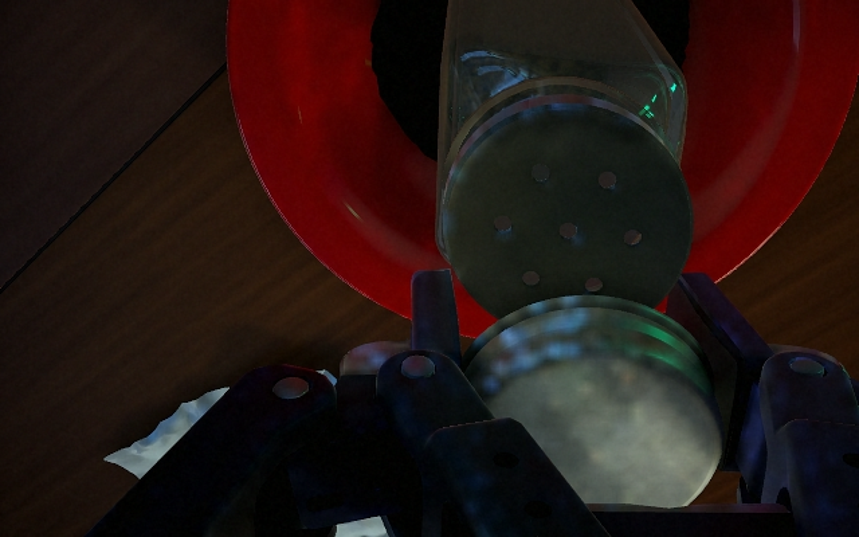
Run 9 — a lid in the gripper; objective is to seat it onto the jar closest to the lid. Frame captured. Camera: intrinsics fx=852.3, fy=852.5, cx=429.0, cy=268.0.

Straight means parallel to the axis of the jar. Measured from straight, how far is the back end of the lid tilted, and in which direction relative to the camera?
9°, away from the camera

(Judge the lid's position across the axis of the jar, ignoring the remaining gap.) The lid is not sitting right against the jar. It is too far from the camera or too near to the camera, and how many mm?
Too far from the camera, by 29.3 mm.
